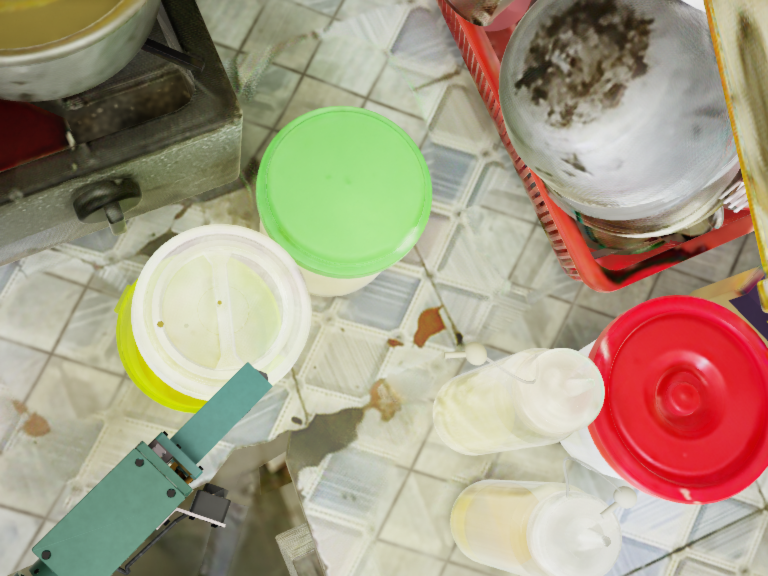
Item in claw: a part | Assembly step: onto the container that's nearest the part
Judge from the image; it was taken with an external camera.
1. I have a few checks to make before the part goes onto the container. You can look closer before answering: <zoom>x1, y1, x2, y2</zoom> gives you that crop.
<zoom>30, 160, 350, 480</zoom>
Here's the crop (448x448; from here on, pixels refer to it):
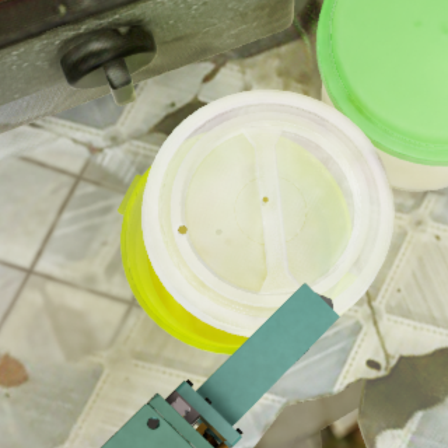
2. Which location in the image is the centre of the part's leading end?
x=268, y=216
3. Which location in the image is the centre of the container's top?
x=238, y=238
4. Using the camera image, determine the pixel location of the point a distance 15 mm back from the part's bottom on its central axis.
x=271, y=209
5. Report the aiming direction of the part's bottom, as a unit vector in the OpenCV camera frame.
[-0.24, 0.24, 0.94]
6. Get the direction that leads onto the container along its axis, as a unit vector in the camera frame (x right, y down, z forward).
[-0.16, 0.18, 0.97]
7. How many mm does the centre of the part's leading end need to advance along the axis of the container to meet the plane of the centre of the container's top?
Unclear from nearly end-on: roughly 0 to 39 mm. A side view would help.
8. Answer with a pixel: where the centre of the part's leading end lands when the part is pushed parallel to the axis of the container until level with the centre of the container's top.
x=268, y=223
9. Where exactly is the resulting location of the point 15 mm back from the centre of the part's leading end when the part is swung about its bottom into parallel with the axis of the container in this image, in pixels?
x=268, y=211
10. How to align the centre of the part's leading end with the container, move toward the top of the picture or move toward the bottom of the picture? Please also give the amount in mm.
8 mm down
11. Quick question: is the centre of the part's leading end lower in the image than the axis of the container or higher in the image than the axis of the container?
Higher
